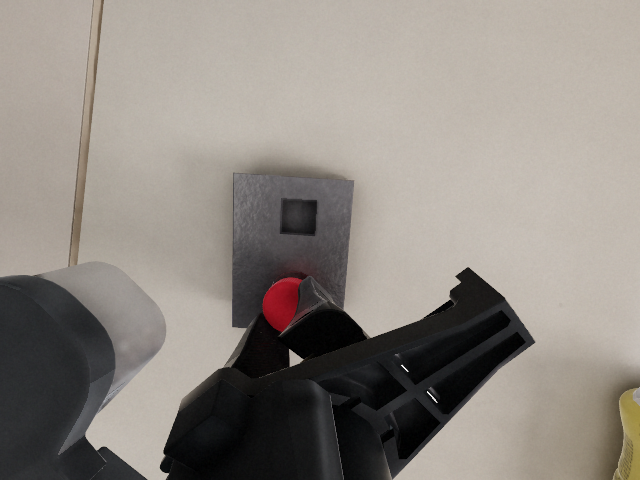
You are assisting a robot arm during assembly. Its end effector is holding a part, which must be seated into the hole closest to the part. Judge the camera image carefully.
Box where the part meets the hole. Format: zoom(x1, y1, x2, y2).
zoom(230, 230, 340, 340)
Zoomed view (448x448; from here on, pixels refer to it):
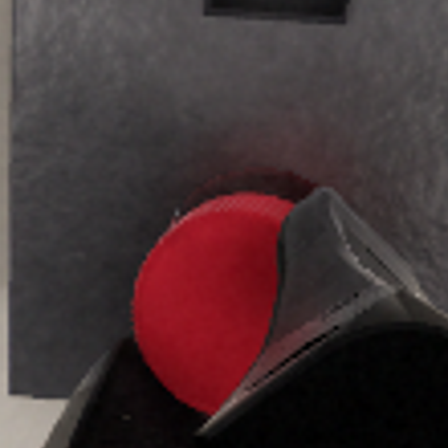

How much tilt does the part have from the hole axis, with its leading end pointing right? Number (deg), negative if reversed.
6.5

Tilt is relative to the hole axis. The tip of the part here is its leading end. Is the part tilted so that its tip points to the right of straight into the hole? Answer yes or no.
yes

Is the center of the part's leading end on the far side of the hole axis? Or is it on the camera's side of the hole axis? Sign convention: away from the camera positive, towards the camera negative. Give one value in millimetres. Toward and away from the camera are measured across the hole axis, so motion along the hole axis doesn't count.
0

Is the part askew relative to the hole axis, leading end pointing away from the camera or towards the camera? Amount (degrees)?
Away, 3.9°

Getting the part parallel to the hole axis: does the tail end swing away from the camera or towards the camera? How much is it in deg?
Away, 3.9°
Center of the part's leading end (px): (251, 294)
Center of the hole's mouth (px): (262, 262)
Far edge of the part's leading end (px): (220, 386)
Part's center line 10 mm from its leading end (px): (236, 315)
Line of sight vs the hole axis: 22.1°
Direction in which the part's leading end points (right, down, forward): [0.13, -0.09, 0.99]
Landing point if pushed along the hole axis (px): (261, 264)
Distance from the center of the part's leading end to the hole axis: 0 mm
